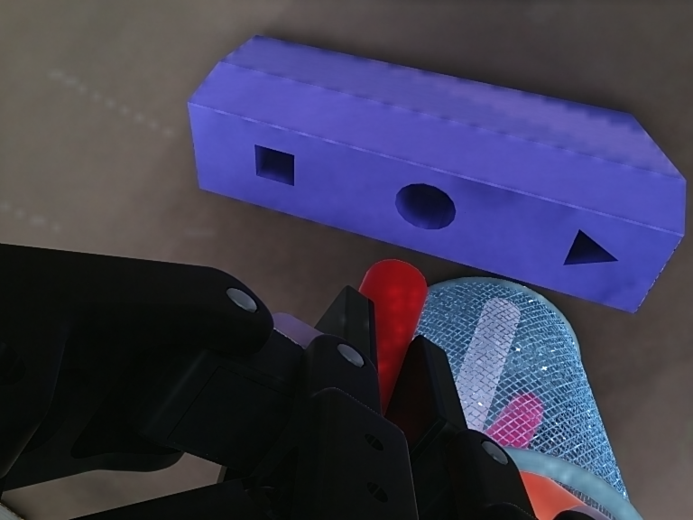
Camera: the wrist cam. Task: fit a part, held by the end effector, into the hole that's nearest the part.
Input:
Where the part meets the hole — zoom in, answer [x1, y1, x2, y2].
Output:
[280, 70, 590, 380]
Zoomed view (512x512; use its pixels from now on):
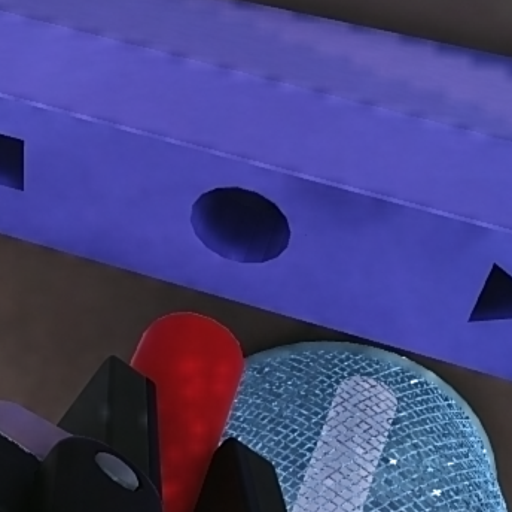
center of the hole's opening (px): (239, 226)
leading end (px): (195, 348)
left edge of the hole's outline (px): (190, 208)
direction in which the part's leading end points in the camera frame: [0.31, -0.63, 0.71]
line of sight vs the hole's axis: 45°
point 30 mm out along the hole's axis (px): (188, 364)
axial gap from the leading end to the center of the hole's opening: 0.0300 m
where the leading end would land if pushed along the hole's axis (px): (246, 209)
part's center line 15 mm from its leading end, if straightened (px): (164, 430)
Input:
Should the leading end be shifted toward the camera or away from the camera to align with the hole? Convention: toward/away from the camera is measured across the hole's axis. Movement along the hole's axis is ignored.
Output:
away
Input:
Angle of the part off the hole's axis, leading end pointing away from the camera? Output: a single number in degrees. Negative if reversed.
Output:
7
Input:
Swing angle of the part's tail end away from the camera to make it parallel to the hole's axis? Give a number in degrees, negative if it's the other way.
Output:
7
